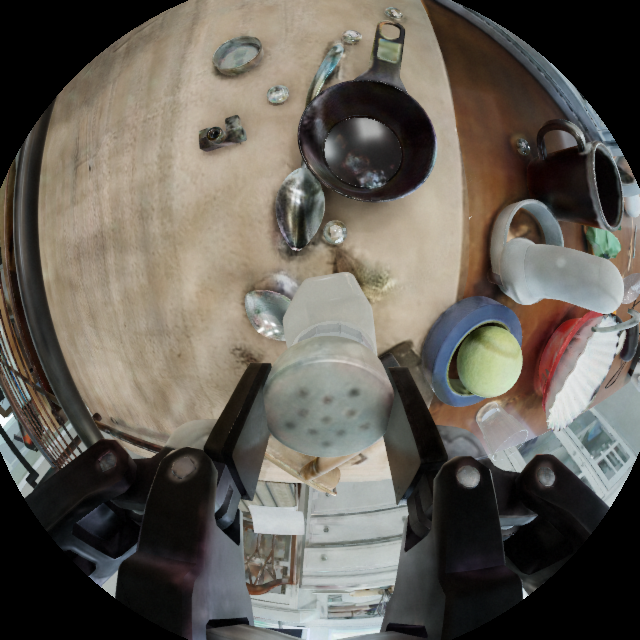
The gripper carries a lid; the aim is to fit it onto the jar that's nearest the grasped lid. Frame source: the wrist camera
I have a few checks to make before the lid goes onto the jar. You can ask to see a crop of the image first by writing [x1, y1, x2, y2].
[220, 270, 410, 460]
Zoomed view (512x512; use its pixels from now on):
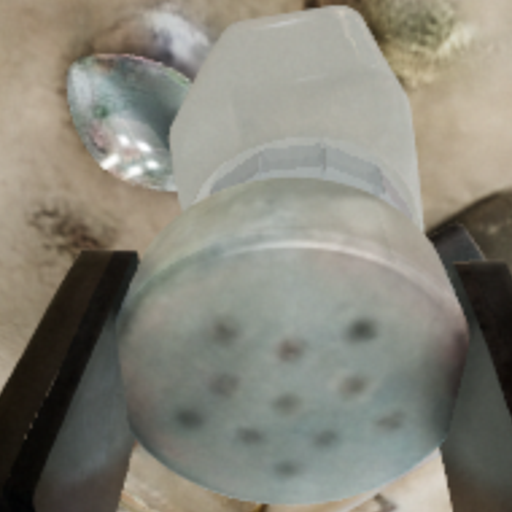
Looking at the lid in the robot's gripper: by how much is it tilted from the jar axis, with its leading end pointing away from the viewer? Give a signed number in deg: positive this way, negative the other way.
3
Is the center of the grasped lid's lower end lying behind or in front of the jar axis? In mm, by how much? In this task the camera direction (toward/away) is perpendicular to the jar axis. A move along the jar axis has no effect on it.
in front, 3 mm
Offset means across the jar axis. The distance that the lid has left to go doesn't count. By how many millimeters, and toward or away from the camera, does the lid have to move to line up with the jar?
3 mm away from the camera.
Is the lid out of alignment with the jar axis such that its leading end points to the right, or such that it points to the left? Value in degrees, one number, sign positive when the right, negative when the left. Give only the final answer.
0
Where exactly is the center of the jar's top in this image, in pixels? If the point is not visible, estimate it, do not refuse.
(305, 273)
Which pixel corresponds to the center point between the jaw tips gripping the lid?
(292, 320)
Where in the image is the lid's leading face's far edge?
(291, 430)
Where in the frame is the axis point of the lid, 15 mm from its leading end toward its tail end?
(289, 393)
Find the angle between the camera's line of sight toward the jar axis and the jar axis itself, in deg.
34°
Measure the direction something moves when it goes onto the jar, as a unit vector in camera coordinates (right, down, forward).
[0.03, -0.36, 0.93]
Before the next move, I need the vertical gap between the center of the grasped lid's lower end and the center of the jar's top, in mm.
15 mm
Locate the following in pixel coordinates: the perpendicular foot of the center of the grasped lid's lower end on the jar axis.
(306, 334)
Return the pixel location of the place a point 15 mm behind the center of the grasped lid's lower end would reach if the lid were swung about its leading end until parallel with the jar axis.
(288, 399)
